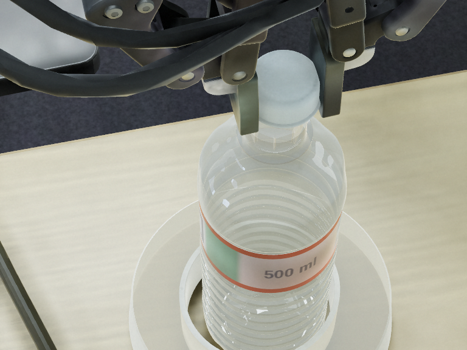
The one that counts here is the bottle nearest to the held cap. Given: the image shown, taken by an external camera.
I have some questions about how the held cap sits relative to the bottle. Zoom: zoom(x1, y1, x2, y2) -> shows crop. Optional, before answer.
zoom(240, 40, 370, 170)
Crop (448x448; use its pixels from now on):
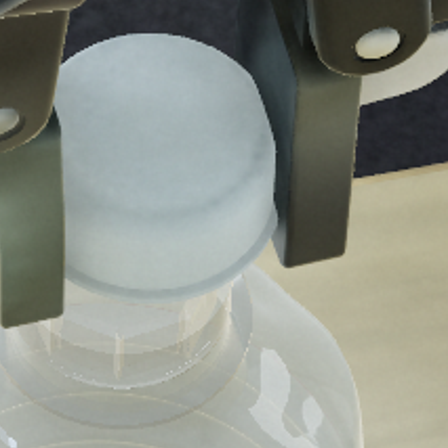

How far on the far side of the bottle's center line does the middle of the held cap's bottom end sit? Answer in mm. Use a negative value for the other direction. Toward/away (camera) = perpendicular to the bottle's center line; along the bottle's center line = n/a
-1.9

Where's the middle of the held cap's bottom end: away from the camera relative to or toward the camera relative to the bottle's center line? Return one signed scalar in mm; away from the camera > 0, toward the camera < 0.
-1.9

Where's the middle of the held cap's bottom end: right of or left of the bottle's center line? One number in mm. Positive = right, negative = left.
2.5

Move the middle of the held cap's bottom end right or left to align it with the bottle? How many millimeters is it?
Left, 2.5 mm
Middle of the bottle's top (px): (122,257)
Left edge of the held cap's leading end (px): (16,184)
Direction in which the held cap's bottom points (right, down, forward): [0.01, 0.48, 0.88]
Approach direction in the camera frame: [0.00, 0.51, 0.86]
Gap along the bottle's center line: 16.3 mm
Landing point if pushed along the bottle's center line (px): (143,273)
